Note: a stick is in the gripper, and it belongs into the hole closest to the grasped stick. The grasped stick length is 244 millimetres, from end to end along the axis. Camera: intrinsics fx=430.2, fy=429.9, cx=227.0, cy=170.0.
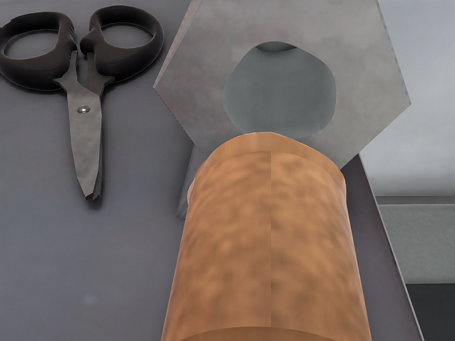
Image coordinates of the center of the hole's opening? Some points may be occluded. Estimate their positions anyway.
[279, 97]

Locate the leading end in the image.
[266, 191]

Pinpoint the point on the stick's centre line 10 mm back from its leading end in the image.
[265, 257]

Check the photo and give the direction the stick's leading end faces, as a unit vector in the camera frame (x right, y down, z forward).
[0.08, -0.65, 0.76]

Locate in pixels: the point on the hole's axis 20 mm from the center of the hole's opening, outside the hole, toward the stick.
[279, 170]

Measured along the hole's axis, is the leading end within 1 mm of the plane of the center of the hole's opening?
no

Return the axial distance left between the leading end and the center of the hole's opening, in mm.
29.1 mm

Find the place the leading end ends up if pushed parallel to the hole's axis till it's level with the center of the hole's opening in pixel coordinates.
[271, 75]

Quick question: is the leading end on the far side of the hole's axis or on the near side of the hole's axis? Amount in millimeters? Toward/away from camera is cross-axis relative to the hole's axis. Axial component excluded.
near side, 4.3 mm

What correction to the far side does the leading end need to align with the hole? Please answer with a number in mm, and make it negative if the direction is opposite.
4.3

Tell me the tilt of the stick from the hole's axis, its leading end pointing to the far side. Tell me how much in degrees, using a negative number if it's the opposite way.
0
